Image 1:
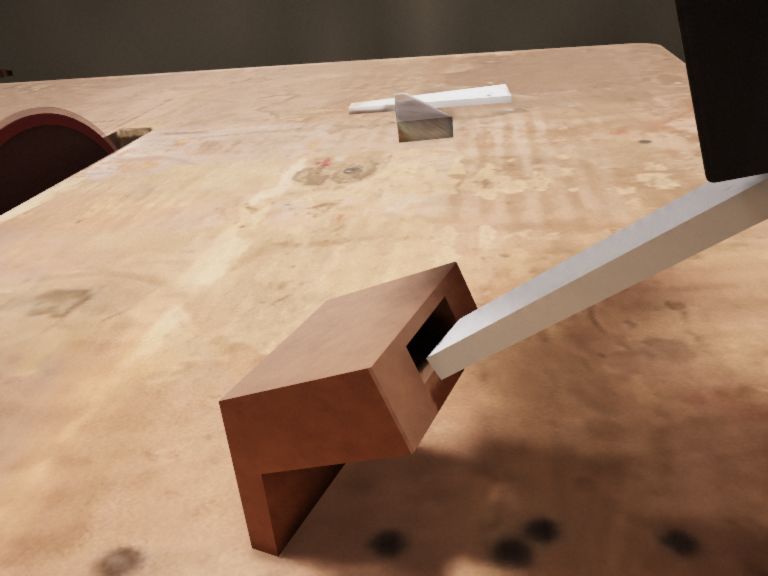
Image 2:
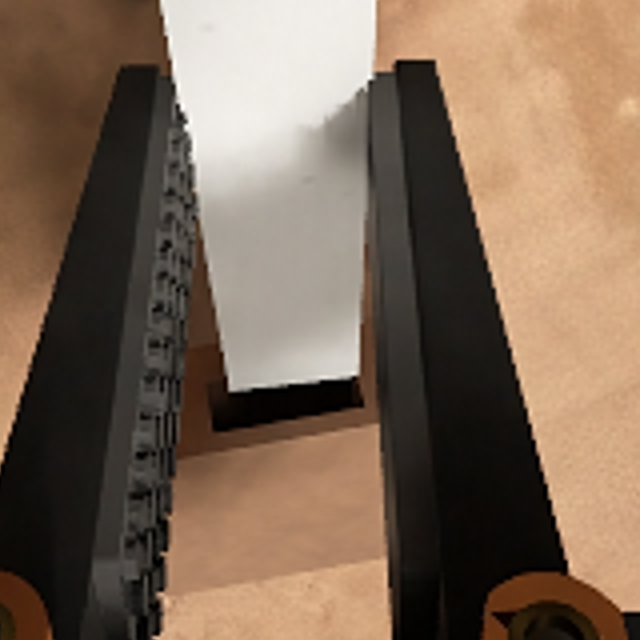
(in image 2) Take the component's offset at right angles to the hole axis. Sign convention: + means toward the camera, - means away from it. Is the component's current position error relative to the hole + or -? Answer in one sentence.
The error is -.
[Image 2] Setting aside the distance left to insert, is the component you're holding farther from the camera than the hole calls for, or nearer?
Farther
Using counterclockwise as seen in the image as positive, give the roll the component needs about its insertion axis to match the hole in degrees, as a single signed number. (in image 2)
4
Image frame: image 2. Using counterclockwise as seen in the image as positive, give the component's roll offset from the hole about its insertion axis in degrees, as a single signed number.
-4
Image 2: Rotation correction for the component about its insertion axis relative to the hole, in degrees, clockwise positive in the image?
-4
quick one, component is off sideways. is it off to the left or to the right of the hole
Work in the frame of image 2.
to the right
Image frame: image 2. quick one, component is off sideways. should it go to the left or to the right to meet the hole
to the left
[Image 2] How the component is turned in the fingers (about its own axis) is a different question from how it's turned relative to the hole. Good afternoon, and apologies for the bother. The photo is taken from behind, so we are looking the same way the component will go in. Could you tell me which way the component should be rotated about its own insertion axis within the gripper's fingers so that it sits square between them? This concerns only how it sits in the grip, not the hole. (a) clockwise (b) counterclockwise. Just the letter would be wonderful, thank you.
a
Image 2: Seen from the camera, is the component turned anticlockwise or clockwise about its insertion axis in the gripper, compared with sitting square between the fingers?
Anticlockwise
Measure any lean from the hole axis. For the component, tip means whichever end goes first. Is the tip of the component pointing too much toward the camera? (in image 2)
No
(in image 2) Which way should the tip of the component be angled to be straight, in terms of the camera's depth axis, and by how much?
Toward the camera, 13°
